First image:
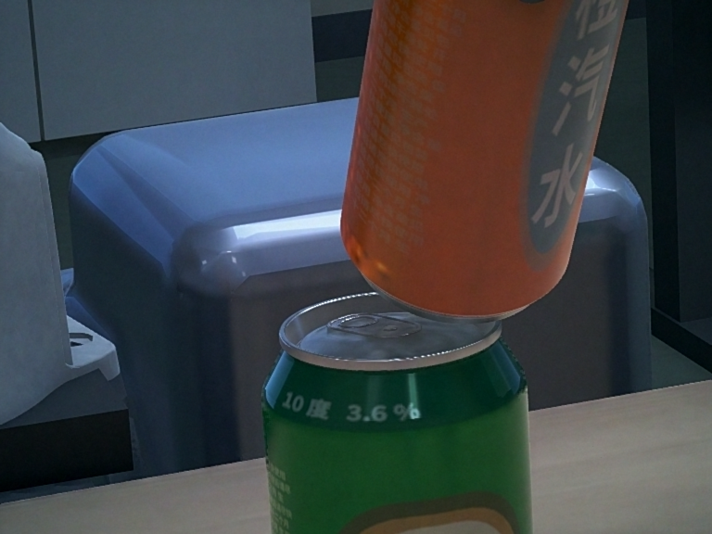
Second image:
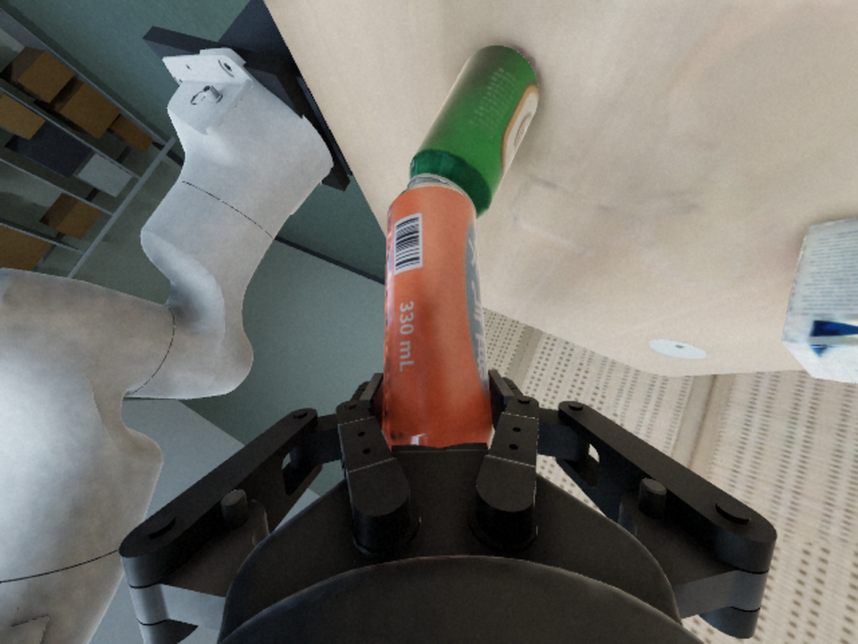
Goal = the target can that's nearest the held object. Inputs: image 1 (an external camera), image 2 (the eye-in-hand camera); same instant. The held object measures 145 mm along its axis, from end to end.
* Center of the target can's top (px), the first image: [389, 323]
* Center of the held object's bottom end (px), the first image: [450, 258]
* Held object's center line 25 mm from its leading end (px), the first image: [465, 181]
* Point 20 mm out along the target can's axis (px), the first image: [385, 245]
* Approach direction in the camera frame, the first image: [0.06, 0.95, 0.29]
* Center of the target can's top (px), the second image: [440, 207]
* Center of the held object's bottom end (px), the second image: [430, 209]
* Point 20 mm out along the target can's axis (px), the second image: [428, 229]
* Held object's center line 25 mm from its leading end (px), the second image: [431, 243]
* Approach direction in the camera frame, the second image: [0.43, -0.89, 0.17]
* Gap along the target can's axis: 14.8 mm
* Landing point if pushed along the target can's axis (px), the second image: [439, 191]
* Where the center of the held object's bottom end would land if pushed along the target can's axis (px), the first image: [453, 315]

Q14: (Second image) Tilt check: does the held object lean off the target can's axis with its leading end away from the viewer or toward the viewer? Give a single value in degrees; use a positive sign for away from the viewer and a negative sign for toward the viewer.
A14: 13

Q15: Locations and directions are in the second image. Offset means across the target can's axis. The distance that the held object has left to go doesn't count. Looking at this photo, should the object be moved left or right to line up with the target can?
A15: It should be moved right.

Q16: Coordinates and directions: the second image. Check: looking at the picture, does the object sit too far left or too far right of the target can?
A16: Too far left

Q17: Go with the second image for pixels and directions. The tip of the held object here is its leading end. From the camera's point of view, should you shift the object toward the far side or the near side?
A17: The far side

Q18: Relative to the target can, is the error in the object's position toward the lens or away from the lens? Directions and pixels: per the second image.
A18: Toward the lens

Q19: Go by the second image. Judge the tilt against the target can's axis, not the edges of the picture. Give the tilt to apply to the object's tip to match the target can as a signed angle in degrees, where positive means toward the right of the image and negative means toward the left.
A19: +24°

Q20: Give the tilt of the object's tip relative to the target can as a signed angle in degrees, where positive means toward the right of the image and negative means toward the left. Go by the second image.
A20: -24°

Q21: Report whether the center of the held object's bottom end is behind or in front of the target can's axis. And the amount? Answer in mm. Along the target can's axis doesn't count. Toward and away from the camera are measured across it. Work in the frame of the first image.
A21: 3.9 mm behind

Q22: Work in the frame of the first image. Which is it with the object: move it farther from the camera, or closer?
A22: Move it closer to the camera, 3.9 mm.

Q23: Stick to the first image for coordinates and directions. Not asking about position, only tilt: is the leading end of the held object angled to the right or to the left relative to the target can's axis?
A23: Left

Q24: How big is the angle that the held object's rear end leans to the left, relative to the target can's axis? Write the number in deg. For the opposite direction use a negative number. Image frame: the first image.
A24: -10
